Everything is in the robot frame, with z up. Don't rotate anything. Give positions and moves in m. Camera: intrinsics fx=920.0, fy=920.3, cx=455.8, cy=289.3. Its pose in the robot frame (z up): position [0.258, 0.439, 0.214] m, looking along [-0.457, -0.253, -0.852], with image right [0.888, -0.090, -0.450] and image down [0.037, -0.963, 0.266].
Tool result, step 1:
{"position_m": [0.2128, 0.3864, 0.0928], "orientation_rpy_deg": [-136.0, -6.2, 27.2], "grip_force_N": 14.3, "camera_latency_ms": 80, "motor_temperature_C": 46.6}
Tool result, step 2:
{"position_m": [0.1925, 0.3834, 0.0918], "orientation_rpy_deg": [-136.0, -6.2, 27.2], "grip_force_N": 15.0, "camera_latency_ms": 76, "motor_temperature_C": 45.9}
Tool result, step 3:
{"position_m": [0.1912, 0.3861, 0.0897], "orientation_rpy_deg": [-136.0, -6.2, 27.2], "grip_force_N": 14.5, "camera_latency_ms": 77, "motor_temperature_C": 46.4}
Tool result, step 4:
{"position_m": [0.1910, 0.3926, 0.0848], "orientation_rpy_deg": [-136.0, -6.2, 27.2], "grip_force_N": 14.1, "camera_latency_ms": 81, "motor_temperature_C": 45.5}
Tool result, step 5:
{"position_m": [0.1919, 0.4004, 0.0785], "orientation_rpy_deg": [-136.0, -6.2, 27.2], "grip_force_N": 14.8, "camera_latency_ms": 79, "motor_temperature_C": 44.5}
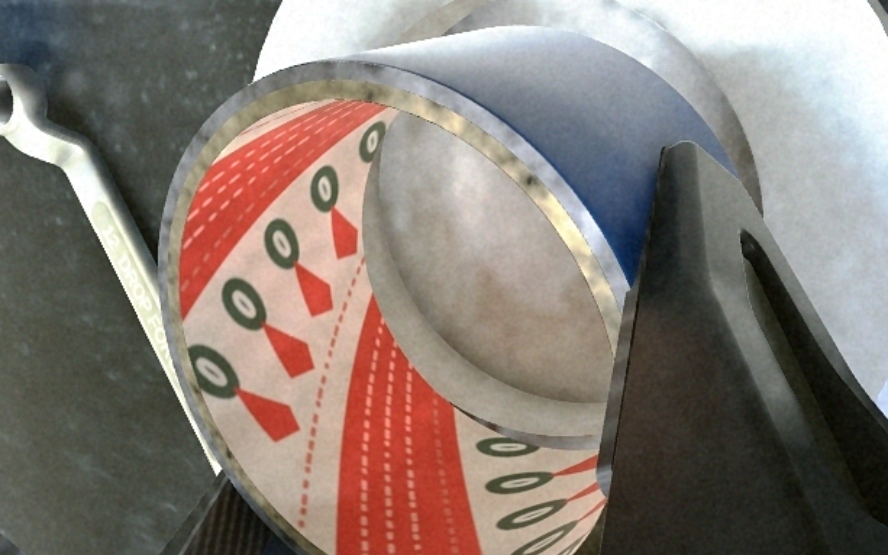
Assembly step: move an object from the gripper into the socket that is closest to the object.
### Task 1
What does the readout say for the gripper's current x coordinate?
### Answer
0.1919 m
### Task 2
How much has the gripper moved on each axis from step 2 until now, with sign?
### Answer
[-0.0006, 0.0170, -0.0133]
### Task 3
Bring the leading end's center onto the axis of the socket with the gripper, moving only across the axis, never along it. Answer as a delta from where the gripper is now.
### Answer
[-0.0019, 0.0063, 0.0000]
